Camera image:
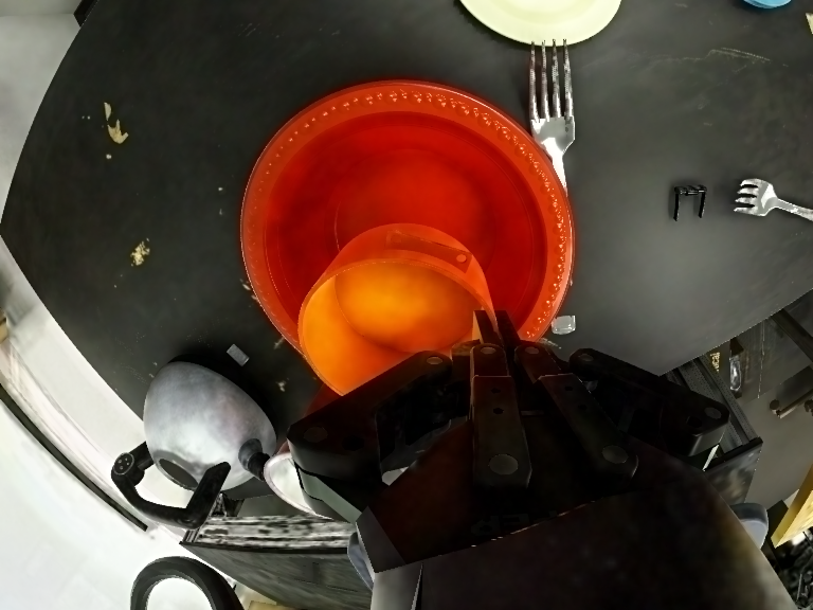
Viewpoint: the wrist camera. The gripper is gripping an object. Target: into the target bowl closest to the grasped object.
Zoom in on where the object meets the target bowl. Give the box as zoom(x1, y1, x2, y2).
zoom(260, 40, 740, 520)
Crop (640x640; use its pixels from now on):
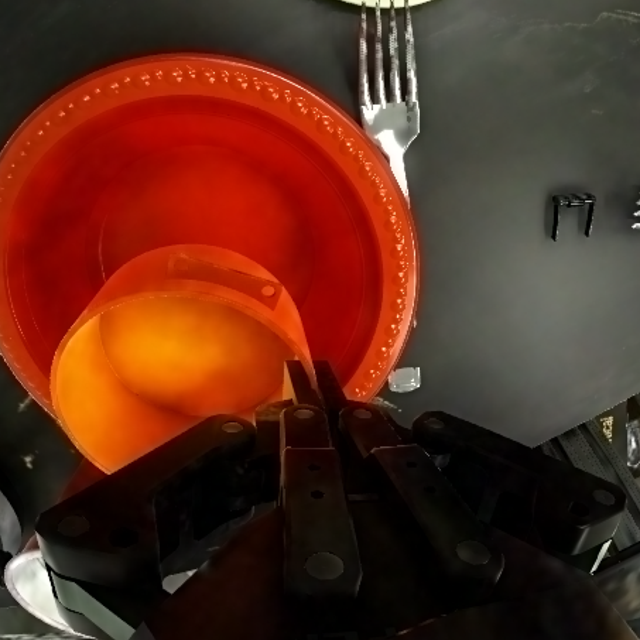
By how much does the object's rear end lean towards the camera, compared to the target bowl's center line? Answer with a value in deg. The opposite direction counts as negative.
-4
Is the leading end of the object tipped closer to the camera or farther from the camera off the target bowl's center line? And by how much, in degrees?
Closer, 4 deg
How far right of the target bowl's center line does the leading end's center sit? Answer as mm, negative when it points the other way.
+11.3
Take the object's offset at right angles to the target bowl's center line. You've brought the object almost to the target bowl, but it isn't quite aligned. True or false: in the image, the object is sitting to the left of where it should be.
False
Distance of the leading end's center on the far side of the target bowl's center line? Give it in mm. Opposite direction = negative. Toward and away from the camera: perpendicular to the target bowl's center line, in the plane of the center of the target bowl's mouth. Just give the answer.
+15.0
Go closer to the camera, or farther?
Closer.
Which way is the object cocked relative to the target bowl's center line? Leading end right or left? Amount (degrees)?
Left, 2 deg
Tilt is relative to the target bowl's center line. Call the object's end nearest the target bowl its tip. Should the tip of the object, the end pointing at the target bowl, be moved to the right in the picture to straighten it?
Yes
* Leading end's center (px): (197, 338)
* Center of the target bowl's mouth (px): (180, 289)
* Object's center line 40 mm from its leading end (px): (183, 408)
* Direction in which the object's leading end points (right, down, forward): [0.11, -0.57, 0.81]
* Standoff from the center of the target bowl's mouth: 5.4 mm
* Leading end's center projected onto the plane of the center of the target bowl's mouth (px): (198, 331)
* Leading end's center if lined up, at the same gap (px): (177, 295)
